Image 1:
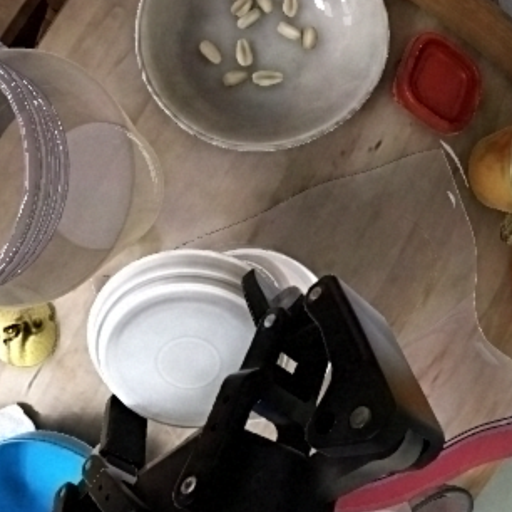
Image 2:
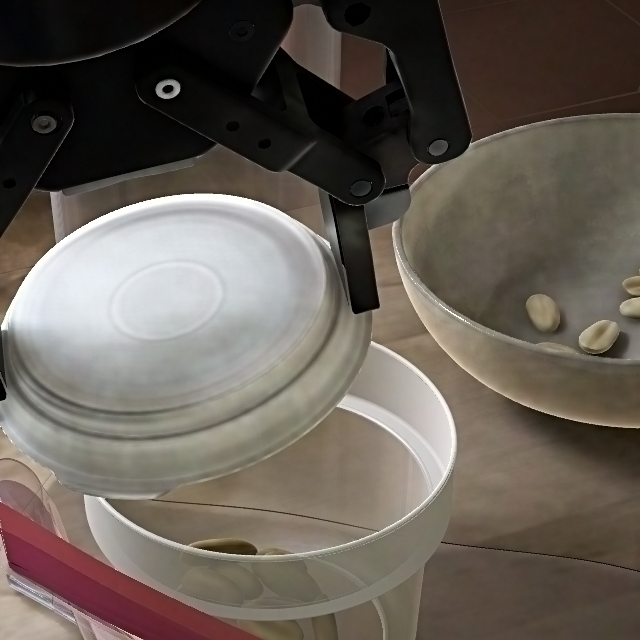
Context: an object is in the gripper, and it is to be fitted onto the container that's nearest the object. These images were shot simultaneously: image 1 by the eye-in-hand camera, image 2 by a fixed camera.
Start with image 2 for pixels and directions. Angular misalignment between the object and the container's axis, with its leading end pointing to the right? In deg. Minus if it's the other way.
10
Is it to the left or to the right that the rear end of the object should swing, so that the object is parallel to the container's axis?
right
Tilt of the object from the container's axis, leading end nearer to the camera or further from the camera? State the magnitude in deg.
further, 9°
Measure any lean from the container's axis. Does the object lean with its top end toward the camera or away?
toward
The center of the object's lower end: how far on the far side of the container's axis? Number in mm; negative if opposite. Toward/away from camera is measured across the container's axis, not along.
19.3
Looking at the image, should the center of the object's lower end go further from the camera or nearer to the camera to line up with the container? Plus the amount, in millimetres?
nearer, 19.3 mm
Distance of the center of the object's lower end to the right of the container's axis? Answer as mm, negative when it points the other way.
-20.7
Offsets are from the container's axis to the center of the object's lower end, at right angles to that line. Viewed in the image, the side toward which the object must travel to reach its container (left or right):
Right
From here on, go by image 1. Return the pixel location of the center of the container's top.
(248,341)
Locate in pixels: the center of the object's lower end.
(191,348)
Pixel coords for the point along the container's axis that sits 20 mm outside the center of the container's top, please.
(254,356)
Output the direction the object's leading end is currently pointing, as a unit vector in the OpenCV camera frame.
[0.04, -0.21, 0.98]
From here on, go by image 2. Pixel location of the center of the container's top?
(265,429)
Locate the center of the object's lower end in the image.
(177,347)
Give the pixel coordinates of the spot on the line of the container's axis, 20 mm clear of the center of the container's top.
(264,362)
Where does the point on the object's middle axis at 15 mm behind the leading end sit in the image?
(164,302)
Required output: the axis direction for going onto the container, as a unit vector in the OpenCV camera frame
[0.00, 0.83, 0.56]
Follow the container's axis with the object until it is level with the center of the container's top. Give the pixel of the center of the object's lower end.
(179,386)
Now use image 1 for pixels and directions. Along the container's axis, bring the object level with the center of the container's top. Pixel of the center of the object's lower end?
(191,339)
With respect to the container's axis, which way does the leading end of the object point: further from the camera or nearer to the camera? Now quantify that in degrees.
nearer, 12°
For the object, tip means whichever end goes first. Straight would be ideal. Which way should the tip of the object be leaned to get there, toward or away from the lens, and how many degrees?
Away from the lens, 12°
